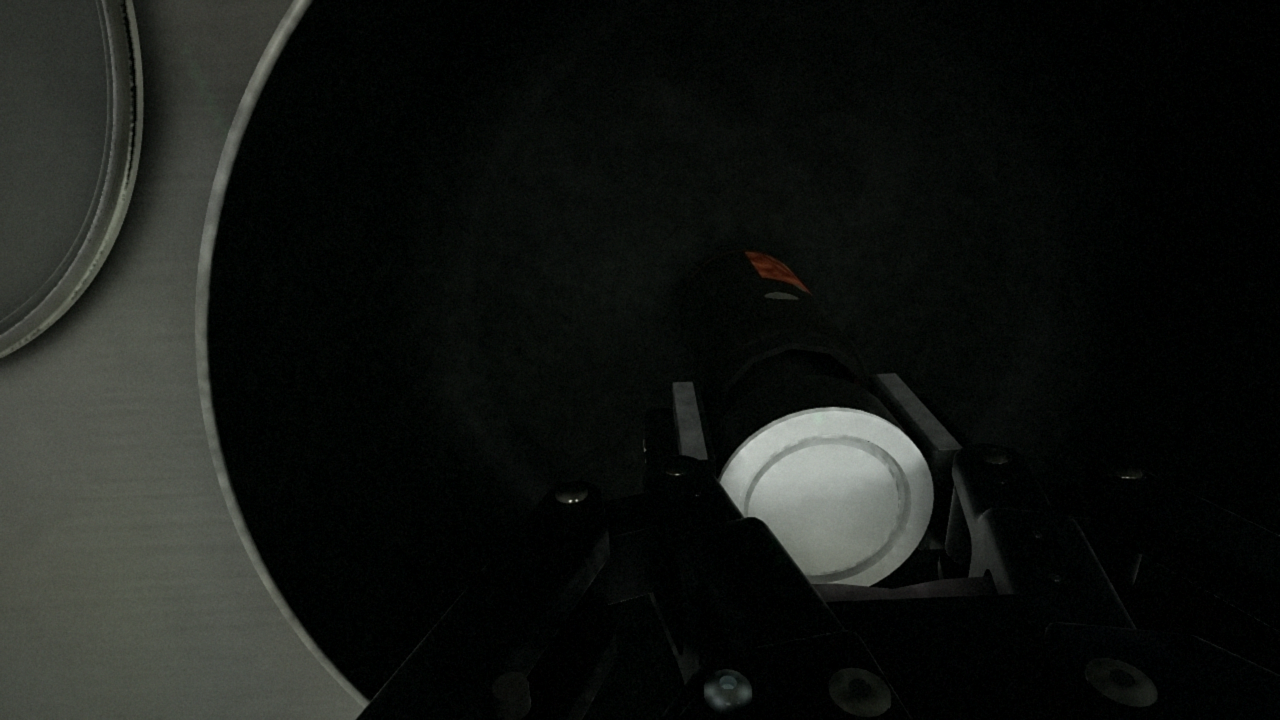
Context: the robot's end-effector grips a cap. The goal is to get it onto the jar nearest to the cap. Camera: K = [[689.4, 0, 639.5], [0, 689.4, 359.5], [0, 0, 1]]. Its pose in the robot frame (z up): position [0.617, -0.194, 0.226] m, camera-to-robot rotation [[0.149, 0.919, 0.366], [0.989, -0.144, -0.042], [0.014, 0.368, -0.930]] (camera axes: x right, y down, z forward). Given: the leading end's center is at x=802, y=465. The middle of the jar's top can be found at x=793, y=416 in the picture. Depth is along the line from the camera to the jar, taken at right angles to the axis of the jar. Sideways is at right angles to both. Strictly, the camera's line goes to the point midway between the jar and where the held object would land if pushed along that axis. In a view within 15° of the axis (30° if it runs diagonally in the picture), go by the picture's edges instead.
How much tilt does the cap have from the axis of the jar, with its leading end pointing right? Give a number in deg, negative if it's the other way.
0

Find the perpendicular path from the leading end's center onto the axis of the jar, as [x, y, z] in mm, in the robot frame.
[-3.9, 1.8, 0.0]

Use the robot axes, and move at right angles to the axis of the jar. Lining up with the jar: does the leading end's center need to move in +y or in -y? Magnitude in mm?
+y, 2 mm

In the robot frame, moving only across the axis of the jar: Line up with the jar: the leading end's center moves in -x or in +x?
-x

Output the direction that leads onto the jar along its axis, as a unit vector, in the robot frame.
[0.00, 0.00, -1.00]

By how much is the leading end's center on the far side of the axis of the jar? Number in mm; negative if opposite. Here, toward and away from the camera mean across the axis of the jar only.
3

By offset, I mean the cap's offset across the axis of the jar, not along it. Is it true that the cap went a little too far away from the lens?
Yes

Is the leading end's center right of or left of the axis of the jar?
left

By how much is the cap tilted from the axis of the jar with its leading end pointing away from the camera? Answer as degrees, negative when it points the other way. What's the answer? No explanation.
0

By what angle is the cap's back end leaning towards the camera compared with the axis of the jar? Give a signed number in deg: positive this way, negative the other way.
0

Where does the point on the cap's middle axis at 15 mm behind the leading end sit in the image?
x=820, y=506

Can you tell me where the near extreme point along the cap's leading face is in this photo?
x=762, y=384

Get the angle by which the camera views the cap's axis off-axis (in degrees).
33 degrees

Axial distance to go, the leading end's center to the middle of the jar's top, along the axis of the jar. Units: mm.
15 mm

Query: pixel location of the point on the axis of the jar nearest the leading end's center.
x=809, y=448

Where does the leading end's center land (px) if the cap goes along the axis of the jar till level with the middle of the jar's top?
x=787, y=432
